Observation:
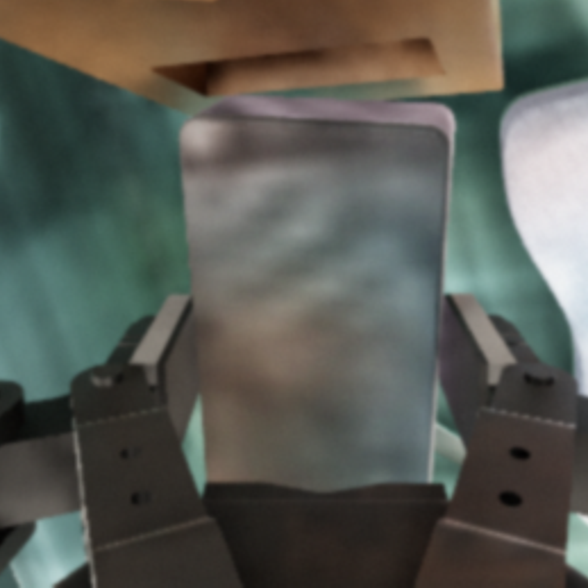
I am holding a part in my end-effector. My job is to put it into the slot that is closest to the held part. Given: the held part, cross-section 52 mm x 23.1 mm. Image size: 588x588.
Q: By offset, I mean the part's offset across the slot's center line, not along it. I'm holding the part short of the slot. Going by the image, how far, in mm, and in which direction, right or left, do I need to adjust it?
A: 3.9 mm, left

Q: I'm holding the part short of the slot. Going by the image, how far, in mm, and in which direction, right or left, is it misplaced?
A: 3.9 mm, right

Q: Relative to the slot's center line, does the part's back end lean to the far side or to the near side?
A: Far side

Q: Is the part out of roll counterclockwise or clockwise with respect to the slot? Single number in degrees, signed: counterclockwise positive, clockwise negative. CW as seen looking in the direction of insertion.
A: -3

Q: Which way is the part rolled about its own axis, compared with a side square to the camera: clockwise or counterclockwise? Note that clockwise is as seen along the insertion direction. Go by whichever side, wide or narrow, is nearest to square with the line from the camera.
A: Counterclockwise

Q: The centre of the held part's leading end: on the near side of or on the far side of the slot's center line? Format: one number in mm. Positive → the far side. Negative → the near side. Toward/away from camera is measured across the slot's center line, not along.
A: 1.9
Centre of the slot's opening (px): (299, 71)
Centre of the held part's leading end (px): (320, 109)
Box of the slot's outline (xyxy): [146, 36, 446, 97]
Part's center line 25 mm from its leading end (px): (320, 225)
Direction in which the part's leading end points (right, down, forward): [-0.01, -0.94, -0.33]
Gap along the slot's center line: 7.3 mm
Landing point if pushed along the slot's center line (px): (319, 73)
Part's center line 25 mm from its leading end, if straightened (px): (321, 235)
